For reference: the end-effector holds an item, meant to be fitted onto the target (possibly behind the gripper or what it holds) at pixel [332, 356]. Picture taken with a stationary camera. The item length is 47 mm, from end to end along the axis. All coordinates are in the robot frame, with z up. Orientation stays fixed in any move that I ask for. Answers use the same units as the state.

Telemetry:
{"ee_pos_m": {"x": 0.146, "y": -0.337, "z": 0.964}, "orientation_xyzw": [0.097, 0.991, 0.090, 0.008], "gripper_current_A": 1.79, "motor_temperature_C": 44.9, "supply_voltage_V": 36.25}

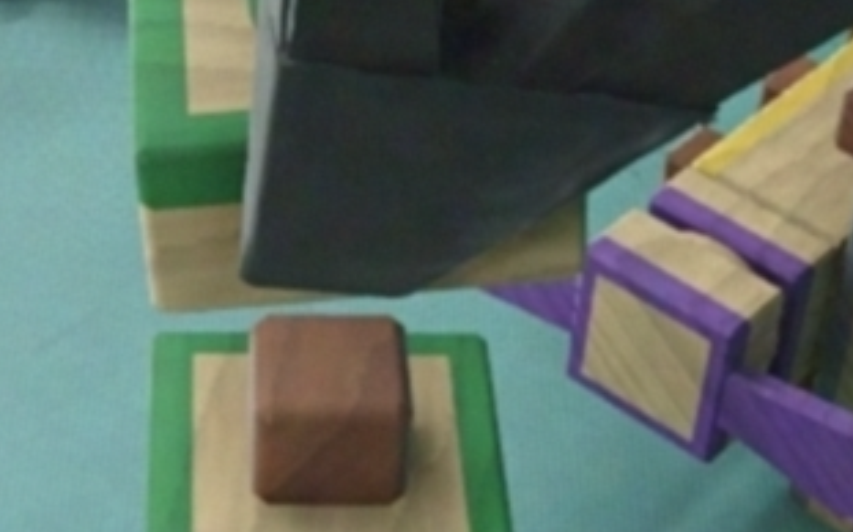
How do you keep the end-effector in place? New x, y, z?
{"x": 0.146, "y": -0.337, "z": 0.964}
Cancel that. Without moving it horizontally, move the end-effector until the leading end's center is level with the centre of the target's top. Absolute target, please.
{"x": 0.146, "y": -0.337, "z": 0.940}
